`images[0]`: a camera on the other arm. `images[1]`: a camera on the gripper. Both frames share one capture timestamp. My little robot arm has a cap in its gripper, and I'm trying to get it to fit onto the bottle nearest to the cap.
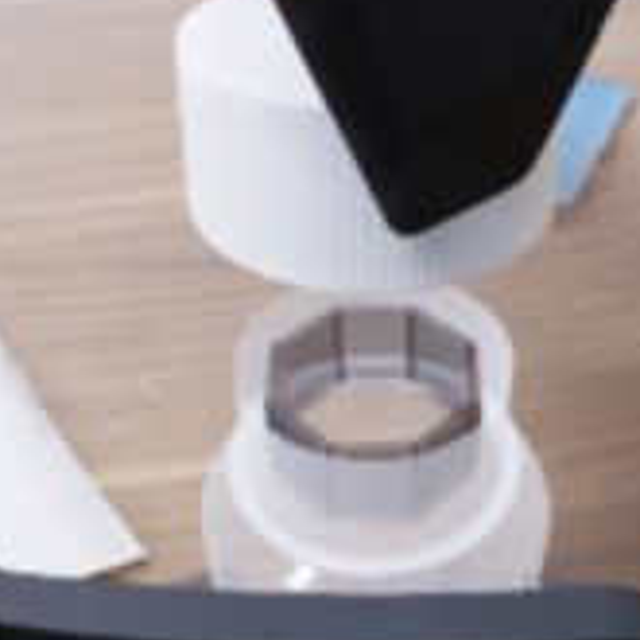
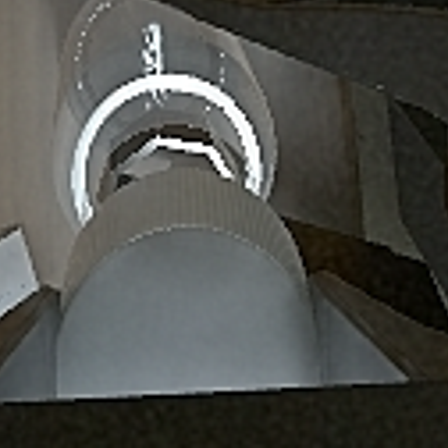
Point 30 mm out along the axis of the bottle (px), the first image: [370, 149]
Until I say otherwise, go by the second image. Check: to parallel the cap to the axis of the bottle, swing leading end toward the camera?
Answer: Yes
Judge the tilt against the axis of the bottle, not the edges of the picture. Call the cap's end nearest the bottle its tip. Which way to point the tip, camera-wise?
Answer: Toward the camera.
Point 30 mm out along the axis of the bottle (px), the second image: [186, 319]
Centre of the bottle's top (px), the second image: [172, 214]
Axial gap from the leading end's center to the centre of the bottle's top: 25.4 mm
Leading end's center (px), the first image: [372, 188]
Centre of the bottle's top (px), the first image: [373, 372]
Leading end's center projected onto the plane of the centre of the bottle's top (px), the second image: [172, 213]
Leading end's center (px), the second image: [184, 299]
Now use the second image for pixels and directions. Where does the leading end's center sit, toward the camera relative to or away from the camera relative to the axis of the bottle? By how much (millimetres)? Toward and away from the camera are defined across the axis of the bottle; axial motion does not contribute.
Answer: Toward, 0.1 mm
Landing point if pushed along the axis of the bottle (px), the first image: [374, 372]
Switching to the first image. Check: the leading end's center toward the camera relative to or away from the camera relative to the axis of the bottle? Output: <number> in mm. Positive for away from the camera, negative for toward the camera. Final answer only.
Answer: -0.1
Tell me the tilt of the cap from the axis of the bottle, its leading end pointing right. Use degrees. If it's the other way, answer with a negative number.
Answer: -1
